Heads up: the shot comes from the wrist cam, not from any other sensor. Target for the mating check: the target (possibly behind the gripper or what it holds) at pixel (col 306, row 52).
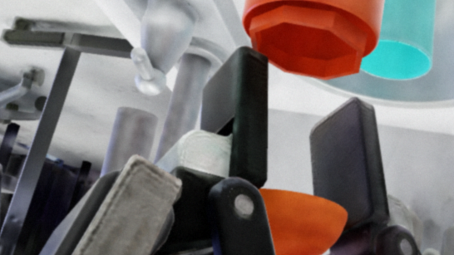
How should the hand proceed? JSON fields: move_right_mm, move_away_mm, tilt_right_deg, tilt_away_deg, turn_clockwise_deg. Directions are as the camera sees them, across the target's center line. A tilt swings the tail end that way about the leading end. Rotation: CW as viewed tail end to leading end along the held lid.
{"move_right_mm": -1.7, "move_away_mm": -12.6, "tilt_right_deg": -5, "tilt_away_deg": 6, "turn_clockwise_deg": 0}

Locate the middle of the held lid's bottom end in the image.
(278,208)

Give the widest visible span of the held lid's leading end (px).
138 px

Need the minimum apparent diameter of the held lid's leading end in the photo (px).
39 px

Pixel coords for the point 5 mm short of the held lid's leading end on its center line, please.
(276,227)

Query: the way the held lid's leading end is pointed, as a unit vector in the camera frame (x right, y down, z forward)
[0.11, -0.95, 0.31]

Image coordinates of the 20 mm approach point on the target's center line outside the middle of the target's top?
(289,128)

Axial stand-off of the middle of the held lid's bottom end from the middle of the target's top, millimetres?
37.3 mm

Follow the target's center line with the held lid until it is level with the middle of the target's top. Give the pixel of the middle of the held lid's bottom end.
(307,74)

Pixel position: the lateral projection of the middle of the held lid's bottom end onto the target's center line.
(274,197)
